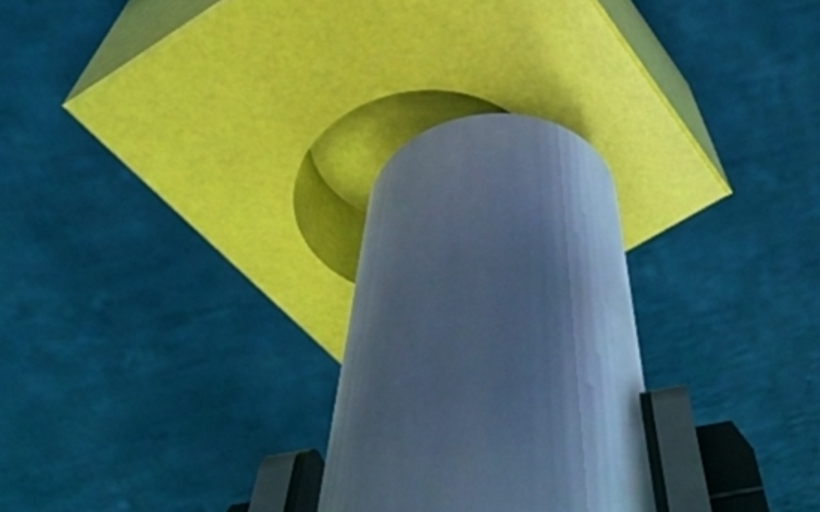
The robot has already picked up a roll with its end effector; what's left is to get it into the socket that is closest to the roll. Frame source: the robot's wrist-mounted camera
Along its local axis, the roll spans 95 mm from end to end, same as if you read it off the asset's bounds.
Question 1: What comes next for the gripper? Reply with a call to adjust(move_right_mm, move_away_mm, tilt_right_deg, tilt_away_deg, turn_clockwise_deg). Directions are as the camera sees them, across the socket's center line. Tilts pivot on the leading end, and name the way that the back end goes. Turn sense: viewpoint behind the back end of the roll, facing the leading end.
adjust(-13.2, 4.9, 3, -4, 0)
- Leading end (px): [492, 211]
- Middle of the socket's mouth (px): [424, 198]
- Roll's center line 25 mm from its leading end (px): [491, 310]
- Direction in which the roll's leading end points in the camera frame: [-0.05, -0.53, 0.85]
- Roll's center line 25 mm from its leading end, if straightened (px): [498, 302]
